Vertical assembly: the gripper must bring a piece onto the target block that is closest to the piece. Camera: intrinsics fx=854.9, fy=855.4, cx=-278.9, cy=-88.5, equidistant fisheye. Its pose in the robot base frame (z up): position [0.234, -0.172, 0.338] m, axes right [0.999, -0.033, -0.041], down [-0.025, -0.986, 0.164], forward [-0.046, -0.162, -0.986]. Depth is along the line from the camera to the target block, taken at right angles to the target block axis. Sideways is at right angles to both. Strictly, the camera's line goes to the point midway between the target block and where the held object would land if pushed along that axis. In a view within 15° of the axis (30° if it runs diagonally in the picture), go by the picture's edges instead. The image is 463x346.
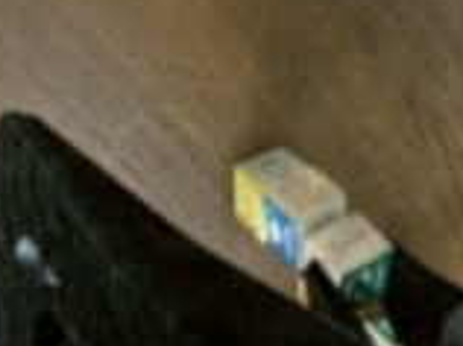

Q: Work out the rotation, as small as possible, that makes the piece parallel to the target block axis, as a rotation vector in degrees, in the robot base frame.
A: [-6, -2, 0]
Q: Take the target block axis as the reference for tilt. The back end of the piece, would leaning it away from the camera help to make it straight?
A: No
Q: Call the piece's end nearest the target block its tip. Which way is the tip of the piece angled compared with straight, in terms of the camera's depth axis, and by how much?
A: Toward the camera, 5.9°
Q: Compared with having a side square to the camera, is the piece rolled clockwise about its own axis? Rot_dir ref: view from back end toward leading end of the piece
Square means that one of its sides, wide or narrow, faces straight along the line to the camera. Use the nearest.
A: yes
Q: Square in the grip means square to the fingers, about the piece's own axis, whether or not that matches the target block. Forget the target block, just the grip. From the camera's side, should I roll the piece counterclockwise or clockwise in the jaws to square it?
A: counterclockwise
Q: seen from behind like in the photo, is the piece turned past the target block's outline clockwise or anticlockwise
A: clockwise
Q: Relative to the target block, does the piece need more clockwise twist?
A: No.
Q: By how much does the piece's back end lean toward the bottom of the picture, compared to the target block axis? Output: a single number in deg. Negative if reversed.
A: +3.4
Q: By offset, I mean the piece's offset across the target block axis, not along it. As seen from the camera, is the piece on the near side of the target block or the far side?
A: far
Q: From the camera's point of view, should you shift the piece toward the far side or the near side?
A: The near side
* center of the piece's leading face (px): (328, 247)
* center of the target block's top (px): (322, 233)
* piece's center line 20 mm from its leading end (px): (351, 273)
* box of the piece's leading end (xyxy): [298, 209, 357, 284]
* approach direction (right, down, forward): [0.04, -0.16, 0.99]
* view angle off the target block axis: 48.7 degrees
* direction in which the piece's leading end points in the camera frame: [-0.01, -0.27, 0.96]
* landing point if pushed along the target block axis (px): (323, 243)
